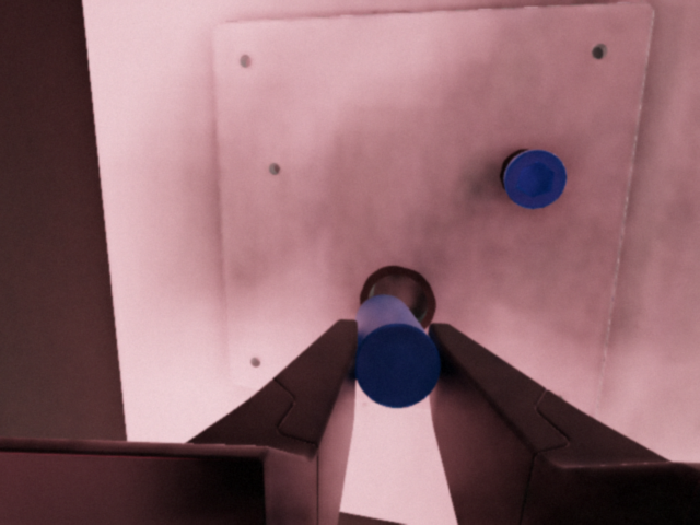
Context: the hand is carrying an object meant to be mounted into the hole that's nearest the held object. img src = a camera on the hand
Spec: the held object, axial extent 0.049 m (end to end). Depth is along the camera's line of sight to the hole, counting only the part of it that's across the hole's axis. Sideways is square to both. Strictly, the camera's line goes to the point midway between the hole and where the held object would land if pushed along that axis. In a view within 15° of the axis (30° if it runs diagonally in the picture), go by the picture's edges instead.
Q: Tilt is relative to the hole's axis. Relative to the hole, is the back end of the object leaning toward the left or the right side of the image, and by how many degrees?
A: Toward the right side, 7.2 degrees
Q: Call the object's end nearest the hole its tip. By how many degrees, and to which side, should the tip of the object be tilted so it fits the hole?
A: 7.2° to the right
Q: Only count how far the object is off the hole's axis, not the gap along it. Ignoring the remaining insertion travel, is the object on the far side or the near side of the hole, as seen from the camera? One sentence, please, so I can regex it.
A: It is on the far side.
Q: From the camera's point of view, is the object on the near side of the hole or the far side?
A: The far side.
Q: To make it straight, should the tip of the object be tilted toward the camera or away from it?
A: The tip should be tilted 15.3° toward the camera.
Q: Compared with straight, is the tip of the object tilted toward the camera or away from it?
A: The tip is tilted 15.3° away from the camera.
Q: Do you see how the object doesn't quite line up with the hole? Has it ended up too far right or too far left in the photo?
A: It's ended up too far left.
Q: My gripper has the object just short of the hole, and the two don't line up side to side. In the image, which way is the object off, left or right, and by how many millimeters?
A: Left, 1.1 mm
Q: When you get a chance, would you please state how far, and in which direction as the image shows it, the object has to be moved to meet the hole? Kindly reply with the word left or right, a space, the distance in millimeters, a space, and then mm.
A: right 1.1 mm
